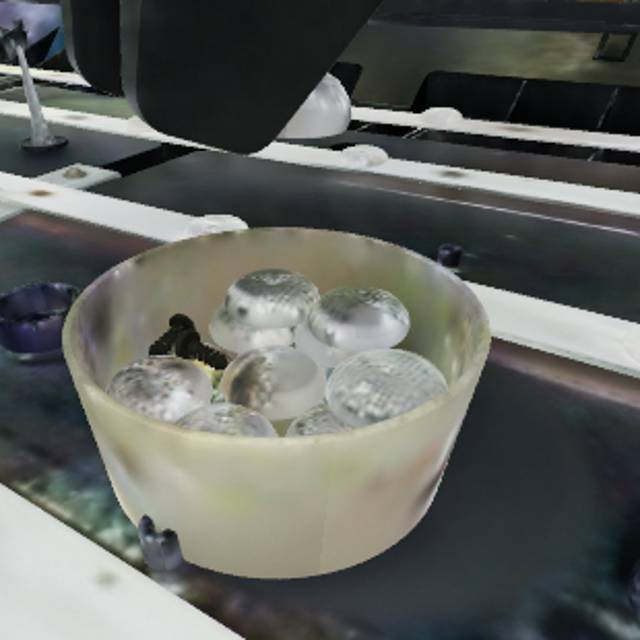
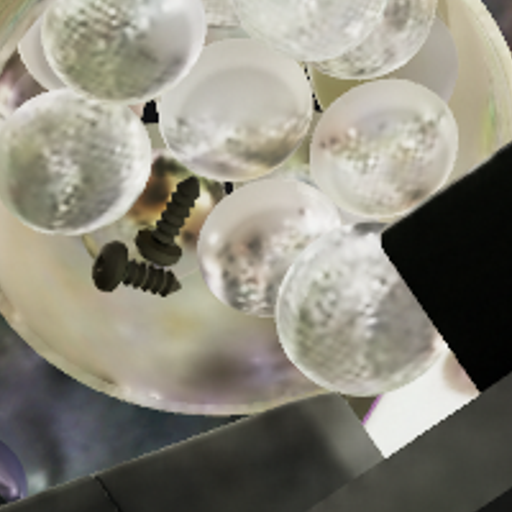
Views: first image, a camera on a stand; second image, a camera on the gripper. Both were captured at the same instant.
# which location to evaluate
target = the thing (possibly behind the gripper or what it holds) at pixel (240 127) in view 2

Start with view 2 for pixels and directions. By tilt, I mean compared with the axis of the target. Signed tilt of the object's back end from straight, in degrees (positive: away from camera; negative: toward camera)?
-6°

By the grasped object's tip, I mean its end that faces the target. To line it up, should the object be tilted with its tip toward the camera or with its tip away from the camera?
Tilt it 6° with its tip toward the camera.

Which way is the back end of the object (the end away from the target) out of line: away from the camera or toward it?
Toward it

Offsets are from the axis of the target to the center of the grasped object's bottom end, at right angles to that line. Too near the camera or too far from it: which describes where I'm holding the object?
Too far from it.

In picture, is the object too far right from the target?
Yes
